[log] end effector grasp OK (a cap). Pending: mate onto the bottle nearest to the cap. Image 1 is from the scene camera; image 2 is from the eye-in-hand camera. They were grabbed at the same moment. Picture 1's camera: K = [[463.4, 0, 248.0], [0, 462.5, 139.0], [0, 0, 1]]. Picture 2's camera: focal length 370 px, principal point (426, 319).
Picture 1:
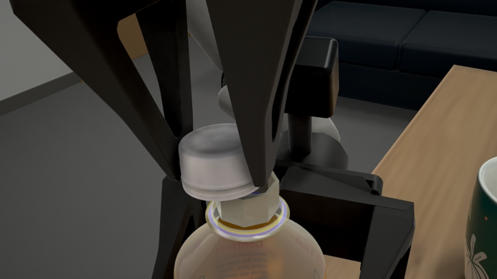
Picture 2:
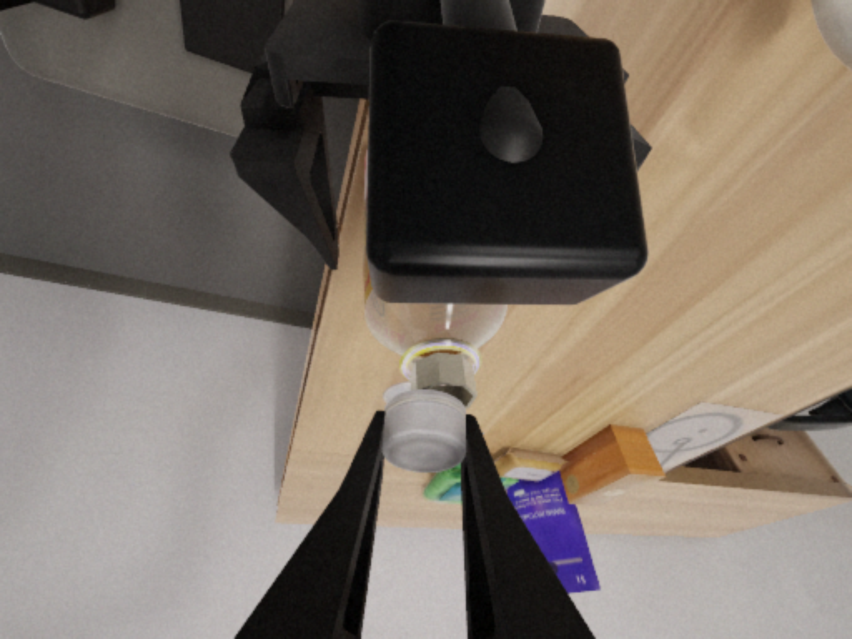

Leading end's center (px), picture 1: (224, 178)
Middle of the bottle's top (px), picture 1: (246, 179)
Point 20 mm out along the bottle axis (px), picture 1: (244, 132)
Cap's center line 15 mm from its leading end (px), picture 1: (219, 141)
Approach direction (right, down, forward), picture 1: [0.03, 0.86, 0.50]
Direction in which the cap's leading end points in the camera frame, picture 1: [0.09, 0.90, 0.42]
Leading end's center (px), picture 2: (425, 413)
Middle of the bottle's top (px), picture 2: (444, 399)
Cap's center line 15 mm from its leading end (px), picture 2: (423, 452)
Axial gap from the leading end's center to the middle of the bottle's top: 3 mm
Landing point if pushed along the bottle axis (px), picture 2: (424, 406)
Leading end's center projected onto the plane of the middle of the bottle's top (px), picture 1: (224, 184)

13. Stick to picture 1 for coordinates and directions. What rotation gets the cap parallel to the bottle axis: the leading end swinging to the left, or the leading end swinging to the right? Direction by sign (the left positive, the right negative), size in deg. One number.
3

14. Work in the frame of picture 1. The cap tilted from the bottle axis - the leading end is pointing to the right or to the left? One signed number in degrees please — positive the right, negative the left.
3

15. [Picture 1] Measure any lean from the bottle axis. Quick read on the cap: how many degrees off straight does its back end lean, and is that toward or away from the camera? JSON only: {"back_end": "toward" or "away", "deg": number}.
{"back_end": "away", "deg": 6}

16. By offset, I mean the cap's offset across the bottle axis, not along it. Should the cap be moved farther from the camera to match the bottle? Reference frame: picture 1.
Yes

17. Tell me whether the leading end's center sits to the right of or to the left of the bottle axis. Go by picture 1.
Left

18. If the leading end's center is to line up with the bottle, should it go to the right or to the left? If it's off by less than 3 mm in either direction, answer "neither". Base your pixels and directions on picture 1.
Right

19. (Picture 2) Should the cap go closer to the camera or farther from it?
Closer
